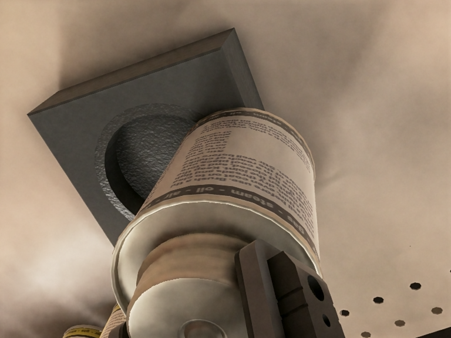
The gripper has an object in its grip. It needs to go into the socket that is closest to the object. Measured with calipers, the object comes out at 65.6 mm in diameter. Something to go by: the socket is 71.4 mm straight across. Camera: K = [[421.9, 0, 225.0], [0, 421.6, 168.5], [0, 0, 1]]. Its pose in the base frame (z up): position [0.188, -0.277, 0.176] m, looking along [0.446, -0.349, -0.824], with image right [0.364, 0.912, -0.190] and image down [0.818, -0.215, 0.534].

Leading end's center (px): (243, 174)
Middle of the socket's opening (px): (171, 178)
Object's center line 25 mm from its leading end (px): (236, 201)
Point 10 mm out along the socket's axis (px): (165, 189)
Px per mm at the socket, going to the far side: 1.6
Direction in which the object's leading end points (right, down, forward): [0.15, -0.44, 0.89]
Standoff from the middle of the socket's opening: 4.7 mm
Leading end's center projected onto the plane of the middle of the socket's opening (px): (245, 168)
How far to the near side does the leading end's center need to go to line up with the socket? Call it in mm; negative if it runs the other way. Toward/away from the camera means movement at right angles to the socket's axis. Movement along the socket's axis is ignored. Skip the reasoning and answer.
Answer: -22.6
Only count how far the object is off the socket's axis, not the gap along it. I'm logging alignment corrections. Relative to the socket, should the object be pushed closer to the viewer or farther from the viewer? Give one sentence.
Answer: It should be pushed farther from the viewer.
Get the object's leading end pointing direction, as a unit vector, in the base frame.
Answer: [0.09, -0.08, -0.99]
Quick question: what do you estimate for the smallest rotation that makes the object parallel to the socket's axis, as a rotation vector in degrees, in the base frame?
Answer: [5, 5, 0]
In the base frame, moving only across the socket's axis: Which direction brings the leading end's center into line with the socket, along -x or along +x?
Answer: -x
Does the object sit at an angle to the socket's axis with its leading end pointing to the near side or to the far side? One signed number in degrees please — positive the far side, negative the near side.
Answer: 7.0
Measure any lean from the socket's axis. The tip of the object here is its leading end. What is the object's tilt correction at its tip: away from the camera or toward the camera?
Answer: The tip needs 7.0° toward the camera.
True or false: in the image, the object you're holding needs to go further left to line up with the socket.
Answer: True
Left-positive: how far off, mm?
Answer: -31.6 mm
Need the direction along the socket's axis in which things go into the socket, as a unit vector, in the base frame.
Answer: [0.00, 0.00, -1.00]
